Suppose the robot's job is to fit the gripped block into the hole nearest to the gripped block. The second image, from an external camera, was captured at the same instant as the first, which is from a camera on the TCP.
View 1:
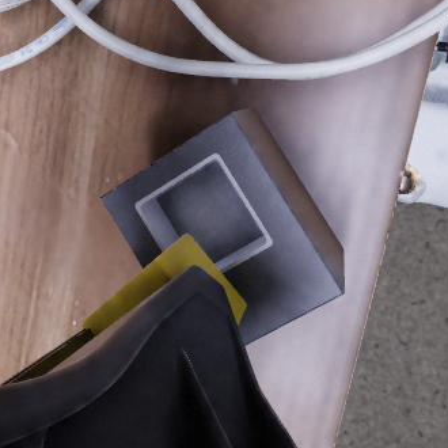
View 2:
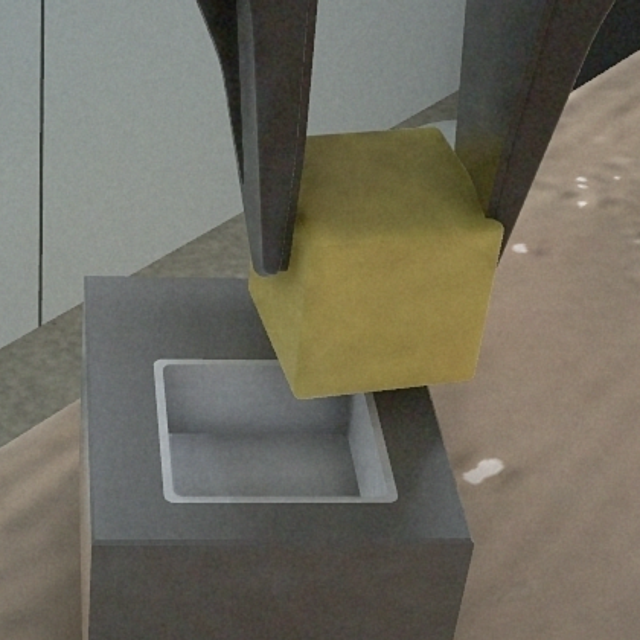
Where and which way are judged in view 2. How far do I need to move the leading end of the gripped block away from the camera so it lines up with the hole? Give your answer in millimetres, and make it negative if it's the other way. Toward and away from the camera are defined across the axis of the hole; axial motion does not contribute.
-16.0
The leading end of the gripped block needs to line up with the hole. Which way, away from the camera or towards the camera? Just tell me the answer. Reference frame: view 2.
Towards
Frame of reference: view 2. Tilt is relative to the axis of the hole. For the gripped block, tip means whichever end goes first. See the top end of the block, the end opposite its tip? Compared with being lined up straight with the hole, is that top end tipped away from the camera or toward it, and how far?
Toward the camera, 2 degrees.
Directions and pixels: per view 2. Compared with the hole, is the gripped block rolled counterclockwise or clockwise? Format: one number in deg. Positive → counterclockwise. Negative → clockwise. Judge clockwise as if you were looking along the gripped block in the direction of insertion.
9
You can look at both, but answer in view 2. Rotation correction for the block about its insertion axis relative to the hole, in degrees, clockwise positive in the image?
+9
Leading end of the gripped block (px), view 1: x=185, y=295
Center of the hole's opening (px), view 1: x=202, y=223
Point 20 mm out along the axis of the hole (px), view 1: x=179, y=246
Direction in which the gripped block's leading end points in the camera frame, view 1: [0.21, -0.04, 0.98]
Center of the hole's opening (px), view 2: x=270, y=427
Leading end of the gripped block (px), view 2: x=357, y=335
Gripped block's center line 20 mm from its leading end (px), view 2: x=375, y=212
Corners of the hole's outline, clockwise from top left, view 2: x=162, y=364, x=357, y=365, x=388, y=496, x=173, y=496
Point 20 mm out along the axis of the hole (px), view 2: x=285, y=301
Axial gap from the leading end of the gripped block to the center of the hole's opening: 5.0 mm
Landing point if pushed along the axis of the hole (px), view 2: x=353, y=364
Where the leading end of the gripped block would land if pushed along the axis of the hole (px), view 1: x=190, y=287
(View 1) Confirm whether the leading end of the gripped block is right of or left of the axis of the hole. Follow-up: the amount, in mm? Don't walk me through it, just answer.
Left, 3.4 mm
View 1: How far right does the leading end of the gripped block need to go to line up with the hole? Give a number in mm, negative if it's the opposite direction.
3.4
